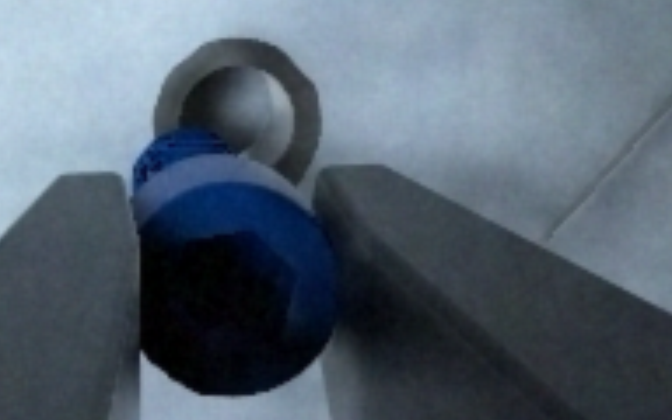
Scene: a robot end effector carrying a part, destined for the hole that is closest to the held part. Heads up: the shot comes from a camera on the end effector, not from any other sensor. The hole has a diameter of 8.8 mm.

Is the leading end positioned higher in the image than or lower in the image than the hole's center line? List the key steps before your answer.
Leading end at (187, 181), hole at (237, 123)
Gap along the axis ≈ 3.9 mm
Pushed straight in, it lands at (180, 172)
Its miss has a component of 48.7 px toward the bottom of the picture
Scale that way ≈ 13.12 px/mm
Offset = 48.7 / 13.12 = 3.7 mm
=> Lower
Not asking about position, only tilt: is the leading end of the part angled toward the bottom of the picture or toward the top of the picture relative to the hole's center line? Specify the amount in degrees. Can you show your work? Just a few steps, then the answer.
Leading end at (187, 181)
20 mm back along its center line: (217, 253)
If it were straight, that would be at (232, 241)
The difference has a component of 11.7 px toward the bottom of the picture
At about 15.86 px/mm, that's 11.7 / 15.86 = 0.7 mm
Its back end leans asin(0.7 / 20) = 2° that way, so its leading end points toward the top of the picture
=> 2 deg up
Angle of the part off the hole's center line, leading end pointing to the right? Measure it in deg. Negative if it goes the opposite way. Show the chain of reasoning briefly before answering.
Leading end at (187, 181)
20 mm back along its center line: (217, 253)
If it were straight, that would be at (232, 241)
The difference has a component of 15.3 px to the left
At about 16.03 px/mm, that's 15.3 / 16.03 = 1.0 mm
Its back end leans asin(1.0 / 20) = 3° that way, so its leading end points to the right
=> 3
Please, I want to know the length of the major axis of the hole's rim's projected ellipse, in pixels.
117
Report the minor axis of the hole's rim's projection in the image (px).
114
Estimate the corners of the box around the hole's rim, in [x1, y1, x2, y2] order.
[179, 65, 295, 181]
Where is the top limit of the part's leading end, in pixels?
(188, 125)
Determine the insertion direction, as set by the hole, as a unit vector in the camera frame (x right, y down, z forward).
[-0.03, -0.08, 1.00]
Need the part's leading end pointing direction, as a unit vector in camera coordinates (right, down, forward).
[0.02, -0.12, 0.99]
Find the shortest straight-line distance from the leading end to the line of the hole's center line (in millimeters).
5.7
